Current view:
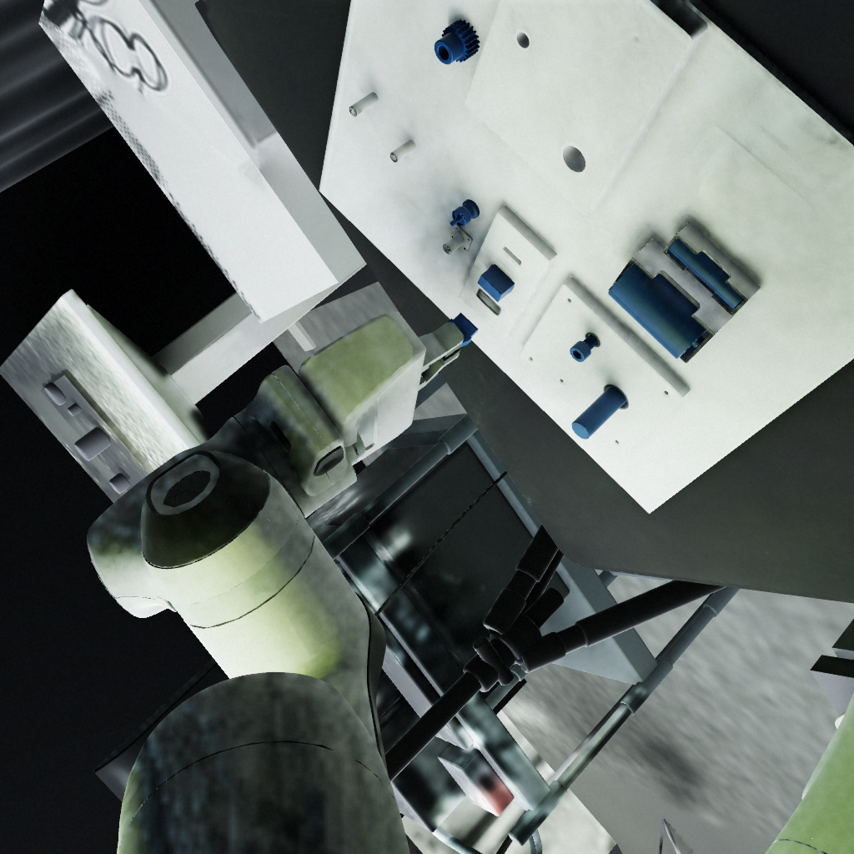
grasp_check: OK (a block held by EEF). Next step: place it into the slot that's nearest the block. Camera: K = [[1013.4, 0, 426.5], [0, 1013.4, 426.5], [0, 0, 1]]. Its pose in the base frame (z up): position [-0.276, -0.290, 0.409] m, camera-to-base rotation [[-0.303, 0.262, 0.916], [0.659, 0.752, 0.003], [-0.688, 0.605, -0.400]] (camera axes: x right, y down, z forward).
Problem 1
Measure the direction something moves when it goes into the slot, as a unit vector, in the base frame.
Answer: [0.00, 0.00, -1.00]
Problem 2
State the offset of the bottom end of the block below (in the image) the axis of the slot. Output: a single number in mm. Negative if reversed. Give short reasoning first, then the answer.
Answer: Leading end at (469, 322), slot at (488, 302)
Gap along the axis ≈ 23.0 mm
Pushed straight in, it lands at (489, 304)
Its miss has a component of 2.7 px toward the bottom of the picture
Scale that way ≈ 1.33 px/mm
Offset = 2.7 / 1.33 = 2.0 mm
Answer: 2.0
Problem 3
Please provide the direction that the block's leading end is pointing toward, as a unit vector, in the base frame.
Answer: [-0.20, -0.05, -0.98]
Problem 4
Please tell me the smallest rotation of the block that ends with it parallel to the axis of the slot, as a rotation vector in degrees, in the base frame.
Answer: [3, -11, 0]
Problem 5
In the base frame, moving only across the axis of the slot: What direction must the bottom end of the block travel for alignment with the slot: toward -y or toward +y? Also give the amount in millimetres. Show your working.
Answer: Move toward the bottom of the picture ≈ -2.0 mm, along [0.06, 1.00, 0.00]
Move further from the camera ≈ -1.4 mm, along [1.00, -0.06, 0.00]
y: -2.0 × 1.0 + -1.4 × -0.06 = -1.9 mm
Answer: 1.9 mm -y
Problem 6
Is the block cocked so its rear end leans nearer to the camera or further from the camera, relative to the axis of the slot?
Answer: Further
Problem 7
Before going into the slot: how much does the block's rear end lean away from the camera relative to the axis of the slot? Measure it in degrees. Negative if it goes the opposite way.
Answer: 11
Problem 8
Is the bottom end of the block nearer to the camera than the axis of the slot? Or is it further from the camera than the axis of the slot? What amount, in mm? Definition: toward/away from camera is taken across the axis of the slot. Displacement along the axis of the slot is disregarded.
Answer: 1.4 mm further
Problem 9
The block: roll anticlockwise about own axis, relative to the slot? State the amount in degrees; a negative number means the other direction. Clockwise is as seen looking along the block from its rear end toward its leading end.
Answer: 0
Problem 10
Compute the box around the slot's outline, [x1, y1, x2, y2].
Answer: [477, 289, 500, 314]
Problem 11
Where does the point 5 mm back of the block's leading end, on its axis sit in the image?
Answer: (464, 326)
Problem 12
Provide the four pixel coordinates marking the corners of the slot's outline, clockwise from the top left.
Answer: (480, 289), (500, 308), (496, 314), (477, 295)
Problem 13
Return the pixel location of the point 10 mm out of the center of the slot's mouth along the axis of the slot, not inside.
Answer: (479, 309)
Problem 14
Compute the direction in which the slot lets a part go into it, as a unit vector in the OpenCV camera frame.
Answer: [0.69, -0.60, 0.40]
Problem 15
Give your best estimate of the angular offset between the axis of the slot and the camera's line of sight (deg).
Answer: 59
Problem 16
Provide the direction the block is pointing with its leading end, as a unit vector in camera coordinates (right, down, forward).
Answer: [0.70, -0.68, 0.21]
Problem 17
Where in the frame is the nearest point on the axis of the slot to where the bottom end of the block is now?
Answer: (468, 319)
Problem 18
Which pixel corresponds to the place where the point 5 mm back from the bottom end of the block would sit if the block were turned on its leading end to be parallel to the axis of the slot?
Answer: (464, 325)
